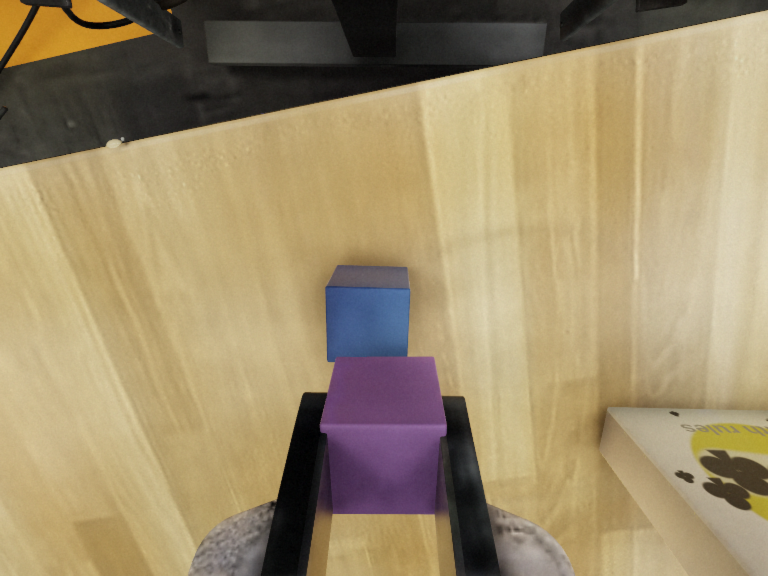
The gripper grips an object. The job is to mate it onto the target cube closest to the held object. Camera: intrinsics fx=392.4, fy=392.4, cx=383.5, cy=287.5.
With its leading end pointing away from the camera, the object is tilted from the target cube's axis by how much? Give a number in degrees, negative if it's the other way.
-4.3
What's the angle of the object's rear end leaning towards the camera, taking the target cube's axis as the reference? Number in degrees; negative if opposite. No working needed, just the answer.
-4.3
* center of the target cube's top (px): [367, 327]
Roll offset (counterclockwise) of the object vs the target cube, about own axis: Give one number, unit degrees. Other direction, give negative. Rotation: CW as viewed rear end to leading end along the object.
+2.2
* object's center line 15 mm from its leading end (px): [384, 436]
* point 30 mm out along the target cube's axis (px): [358, 379]
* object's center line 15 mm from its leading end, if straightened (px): [384, 432]
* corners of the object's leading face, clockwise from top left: [335, 355], [434, 355], [431, 432], [341, 432]
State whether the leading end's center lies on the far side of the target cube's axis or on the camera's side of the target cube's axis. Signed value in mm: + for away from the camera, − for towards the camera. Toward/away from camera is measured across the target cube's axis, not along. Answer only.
+11
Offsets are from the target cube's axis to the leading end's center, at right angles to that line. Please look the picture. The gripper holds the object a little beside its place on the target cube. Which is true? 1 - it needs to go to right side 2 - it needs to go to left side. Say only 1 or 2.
2
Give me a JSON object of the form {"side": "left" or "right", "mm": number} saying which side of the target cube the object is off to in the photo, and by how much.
{"side": "right", "mm": 7}
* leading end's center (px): [385, 395]
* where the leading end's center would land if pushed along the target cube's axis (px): [386, 361]
